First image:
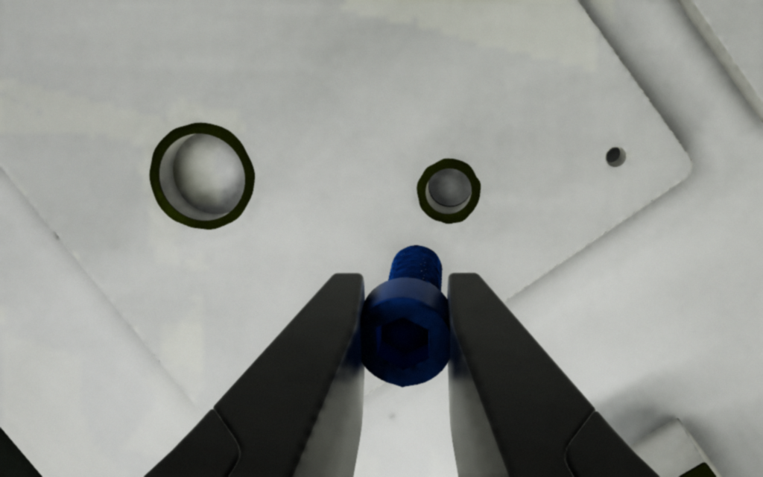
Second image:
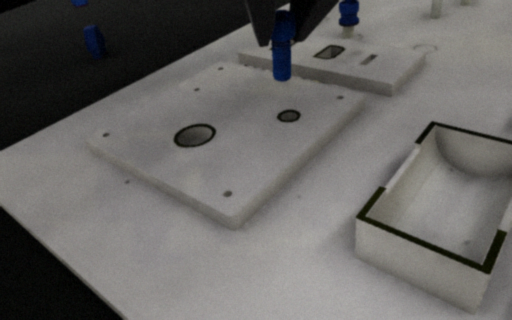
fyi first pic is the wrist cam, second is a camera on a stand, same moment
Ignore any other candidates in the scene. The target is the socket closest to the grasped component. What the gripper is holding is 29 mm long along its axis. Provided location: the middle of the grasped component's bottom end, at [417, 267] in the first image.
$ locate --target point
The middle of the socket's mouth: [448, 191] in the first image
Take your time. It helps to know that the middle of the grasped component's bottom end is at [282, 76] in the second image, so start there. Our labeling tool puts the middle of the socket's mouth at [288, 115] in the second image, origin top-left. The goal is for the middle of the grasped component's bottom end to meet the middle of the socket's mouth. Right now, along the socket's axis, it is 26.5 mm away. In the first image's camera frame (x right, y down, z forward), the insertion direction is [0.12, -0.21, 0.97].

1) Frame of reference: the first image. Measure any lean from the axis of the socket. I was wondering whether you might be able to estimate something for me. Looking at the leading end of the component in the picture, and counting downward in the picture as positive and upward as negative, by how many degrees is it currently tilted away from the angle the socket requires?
-6°
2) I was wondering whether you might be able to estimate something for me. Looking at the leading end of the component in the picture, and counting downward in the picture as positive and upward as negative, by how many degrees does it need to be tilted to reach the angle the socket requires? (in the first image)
+6°
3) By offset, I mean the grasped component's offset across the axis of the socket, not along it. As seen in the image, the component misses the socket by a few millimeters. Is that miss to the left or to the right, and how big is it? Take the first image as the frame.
To the left, 3.9 mm
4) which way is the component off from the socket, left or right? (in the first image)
left
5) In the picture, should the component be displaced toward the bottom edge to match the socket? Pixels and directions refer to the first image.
No
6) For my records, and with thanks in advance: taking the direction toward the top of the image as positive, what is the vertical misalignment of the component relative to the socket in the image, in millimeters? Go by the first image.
-8.6 mm
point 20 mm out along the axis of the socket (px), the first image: [443, 209]
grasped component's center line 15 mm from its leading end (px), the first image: [410, 303]
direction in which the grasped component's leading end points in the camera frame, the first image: [0.10, -0.32, 0.94]
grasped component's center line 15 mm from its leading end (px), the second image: [280, 46]
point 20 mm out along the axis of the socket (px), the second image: [286, 80]
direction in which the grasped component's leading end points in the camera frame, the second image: [0.08, 0.73, 0.68]
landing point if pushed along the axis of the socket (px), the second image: [286, 125]
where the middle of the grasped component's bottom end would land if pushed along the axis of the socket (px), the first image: [427, 234]
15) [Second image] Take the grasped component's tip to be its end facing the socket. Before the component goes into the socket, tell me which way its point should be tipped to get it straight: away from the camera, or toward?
Toward
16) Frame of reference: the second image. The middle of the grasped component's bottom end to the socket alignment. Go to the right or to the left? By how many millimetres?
right, 1.7 mm
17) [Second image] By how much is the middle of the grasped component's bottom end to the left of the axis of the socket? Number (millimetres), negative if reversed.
1.7
